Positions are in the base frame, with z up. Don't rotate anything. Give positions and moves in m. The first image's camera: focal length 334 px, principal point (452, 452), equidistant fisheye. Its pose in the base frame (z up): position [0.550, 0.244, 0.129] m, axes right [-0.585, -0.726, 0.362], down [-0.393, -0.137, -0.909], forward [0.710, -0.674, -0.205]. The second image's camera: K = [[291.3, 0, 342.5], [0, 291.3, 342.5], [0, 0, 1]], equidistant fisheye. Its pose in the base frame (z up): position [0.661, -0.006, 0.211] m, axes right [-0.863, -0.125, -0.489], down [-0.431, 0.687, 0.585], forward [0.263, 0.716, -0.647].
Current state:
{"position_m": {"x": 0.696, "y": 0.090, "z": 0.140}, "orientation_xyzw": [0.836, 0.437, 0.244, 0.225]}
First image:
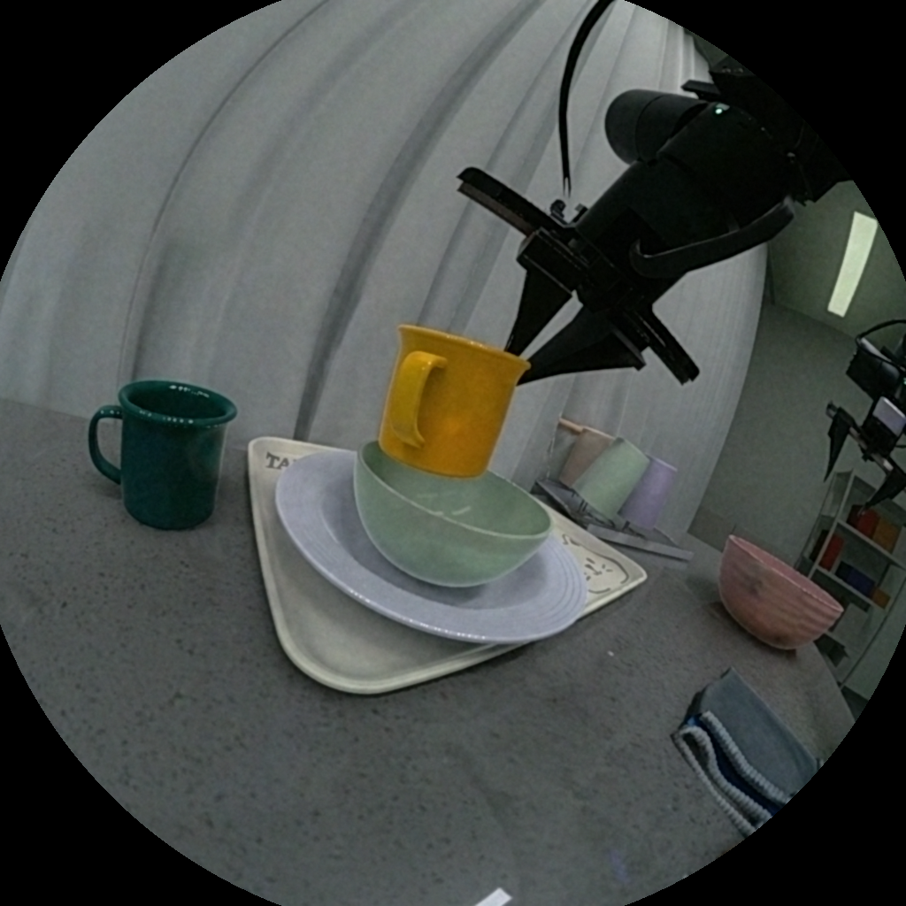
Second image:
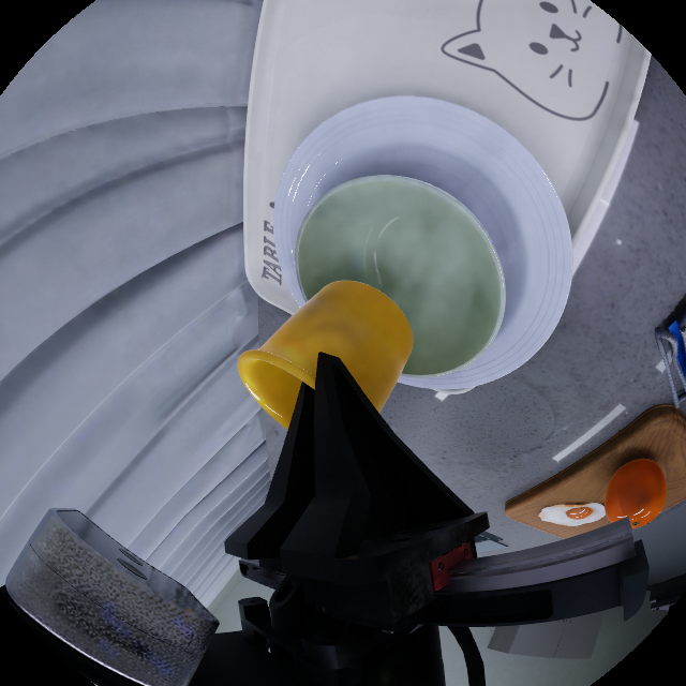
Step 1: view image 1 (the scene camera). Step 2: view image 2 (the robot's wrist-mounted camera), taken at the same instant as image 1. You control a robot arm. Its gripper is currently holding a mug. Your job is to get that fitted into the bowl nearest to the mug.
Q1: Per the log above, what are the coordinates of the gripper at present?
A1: {"x": 0.696, "y": 0.090, "z": 0.140}
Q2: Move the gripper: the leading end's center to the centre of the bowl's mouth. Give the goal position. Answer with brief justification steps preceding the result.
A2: Now at {"x": 0.696, "y": 0.090, "z": 0.140}
Move by {"x": -0.007, "y": -0.023, "z": -0.012}
x: 0.696 - 0.007 = 0.689
y: 0.090 - 0.023 = 0.067
z: 0.140 - 0.012 = 0.128
=> {"x": 0.689, "y": 0.067, "z": 0.128}
